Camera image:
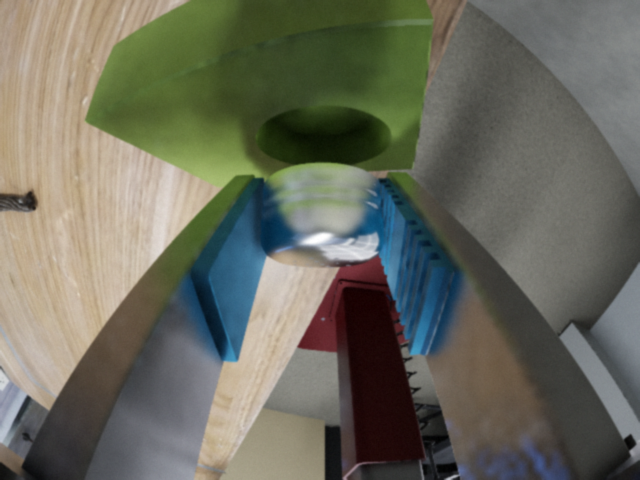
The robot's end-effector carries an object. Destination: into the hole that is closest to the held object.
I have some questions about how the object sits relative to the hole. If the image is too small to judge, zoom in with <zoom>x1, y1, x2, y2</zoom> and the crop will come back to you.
<zoom>220, 60, 460, 300</zoom>
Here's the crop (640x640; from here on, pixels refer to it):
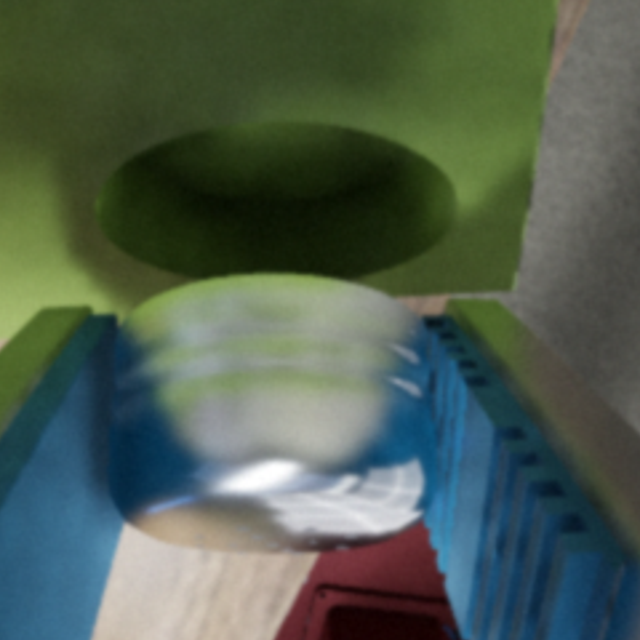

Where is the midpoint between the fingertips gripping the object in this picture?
(271, 399)

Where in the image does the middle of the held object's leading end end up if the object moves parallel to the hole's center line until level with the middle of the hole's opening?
(271, 242)

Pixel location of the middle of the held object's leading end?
(272, 349)

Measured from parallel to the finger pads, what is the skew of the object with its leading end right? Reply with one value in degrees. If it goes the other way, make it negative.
1

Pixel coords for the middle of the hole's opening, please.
(277, 220)

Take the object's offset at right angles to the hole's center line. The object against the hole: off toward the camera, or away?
away

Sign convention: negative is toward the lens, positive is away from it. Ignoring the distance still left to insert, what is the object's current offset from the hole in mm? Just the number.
6

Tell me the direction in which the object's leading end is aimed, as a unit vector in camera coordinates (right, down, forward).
[0.00, -0.97, 0.24]

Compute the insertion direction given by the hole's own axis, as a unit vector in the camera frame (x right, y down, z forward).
[-0.01, -0.99, 0.12]

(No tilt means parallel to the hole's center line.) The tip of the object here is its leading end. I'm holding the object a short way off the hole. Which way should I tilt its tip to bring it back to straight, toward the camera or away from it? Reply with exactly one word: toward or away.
toward

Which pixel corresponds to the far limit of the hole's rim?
(277, 285)
